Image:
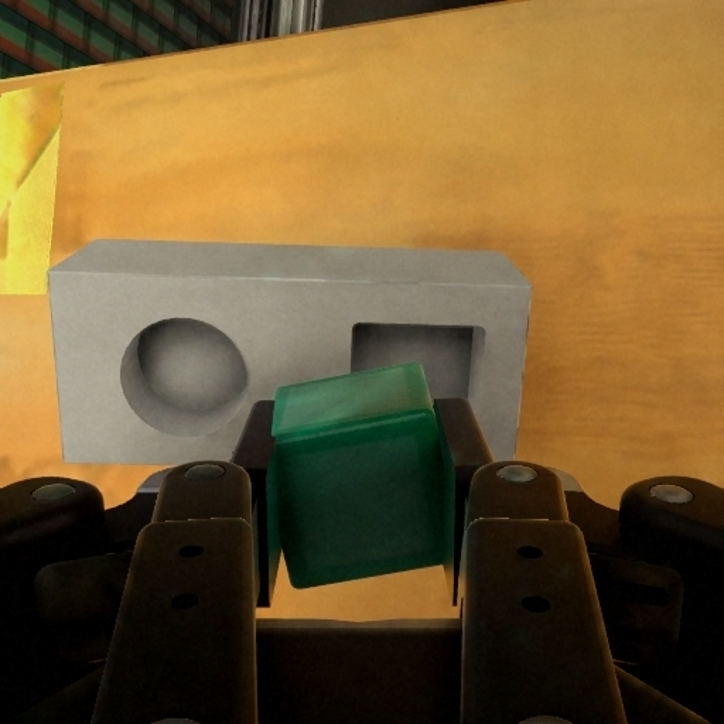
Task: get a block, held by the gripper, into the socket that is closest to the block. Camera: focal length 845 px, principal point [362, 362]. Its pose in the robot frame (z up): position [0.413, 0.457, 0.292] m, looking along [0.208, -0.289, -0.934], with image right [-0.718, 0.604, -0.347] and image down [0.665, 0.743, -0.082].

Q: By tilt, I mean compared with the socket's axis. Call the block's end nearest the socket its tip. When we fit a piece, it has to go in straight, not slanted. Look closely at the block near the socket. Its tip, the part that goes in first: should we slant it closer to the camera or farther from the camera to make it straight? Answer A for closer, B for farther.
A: A
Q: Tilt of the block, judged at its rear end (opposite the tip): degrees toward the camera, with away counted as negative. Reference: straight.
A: 3°
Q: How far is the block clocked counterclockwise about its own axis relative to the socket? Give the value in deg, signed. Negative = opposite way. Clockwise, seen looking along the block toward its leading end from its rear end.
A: 13
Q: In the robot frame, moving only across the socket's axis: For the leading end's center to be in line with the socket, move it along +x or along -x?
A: -x
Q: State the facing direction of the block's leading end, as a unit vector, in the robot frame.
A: [0.02, -0.48, -0.88]
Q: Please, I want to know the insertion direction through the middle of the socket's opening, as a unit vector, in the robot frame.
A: [0.00, -0.52, -0.85]
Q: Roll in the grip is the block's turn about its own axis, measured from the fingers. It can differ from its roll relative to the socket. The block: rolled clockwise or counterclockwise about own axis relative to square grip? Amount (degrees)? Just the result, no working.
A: 11° counterclockwise
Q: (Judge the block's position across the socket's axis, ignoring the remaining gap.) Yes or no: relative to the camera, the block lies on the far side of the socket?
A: No
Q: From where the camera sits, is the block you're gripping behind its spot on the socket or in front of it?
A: In front
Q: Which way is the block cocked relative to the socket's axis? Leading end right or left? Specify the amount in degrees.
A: 1° right
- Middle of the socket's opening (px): [415, 385]
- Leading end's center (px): [360, 439]
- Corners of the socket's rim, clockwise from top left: [352, 322], [486, 326], [476, 444], [348, 441]
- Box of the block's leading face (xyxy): [273, 358, 444, 515]
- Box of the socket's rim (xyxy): [348, 322, 486, 444]
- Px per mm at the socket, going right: 4.4
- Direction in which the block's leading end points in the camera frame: [0.00, -0.27, 0.96]
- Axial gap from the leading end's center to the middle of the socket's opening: 30.4 mm
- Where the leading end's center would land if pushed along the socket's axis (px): [357, 385]
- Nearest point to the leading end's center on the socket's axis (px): [428, 439]
